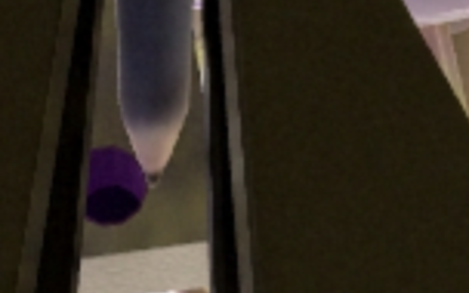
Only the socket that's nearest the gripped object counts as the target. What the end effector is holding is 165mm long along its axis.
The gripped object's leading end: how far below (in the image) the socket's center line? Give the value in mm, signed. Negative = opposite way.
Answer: 0
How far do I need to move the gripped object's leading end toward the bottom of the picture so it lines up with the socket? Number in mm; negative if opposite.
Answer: 0
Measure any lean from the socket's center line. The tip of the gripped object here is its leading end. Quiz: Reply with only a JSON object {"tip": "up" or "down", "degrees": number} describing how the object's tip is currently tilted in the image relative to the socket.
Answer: {"tip": "down", "degrees": 11.2}
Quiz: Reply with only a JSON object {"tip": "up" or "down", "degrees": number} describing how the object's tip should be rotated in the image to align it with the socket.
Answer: {"tip": "up", "degrees": 11.2}
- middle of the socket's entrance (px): (107, 185)
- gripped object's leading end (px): (153, 183)
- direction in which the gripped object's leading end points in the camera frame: [0.02, 0.56, 0.83]
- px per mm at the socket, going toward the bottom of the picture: 8.7
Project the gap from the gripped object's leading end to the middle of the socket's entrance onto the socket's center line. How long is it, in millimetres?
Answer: Can't tell exactly when looking along the axis: probably 0 to 18 mm. A side view would help.
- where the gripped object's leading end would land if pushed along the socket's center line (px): (153, 188)
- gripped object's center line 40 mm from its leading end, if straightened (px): (154, 106)
